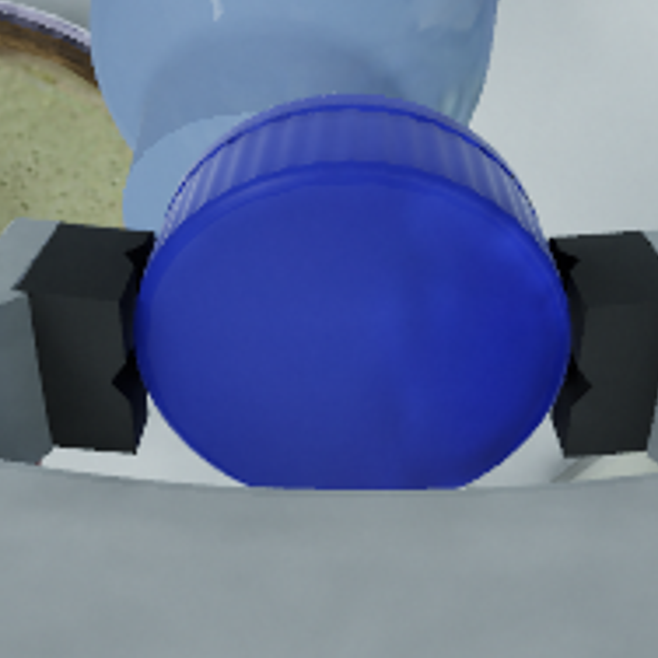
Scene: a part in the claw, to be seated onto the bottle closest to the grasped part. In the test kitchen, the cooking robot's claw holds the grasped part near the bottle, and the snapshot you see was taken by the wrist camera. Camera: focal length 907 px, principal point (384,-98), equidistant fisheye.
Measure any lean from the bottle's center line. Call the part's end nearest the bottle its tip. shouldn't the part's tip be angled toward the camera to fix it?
yes
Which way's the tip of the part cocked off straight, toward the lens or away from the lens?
Away
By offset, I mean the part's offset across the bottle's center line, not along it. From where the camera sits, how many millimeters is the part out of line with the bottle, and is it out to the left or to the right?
8.6 mm, to the right
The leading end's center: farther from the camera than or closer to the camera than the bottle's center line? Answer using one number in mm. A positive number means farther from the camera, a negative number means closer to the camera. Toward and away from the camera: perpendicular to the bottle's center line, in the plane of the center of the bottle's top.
-2.1
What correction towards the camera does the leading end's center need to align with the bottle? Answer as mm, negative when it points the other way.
-2.1
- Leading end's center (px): (351,269)
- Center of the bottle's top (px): (273,232)
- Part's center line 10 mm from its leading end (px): (351,318)
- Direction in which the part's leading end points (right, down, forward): [-0.03, -0.10, 0.99]
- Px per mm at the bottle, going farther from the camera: 6.2
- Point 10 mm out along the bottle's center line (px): (268,296)
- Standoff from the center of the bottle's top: 7.4 mm
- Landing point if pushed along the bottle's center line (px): (350,222)
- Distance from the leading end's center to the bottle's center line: 8.9 mm
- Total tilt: 17°
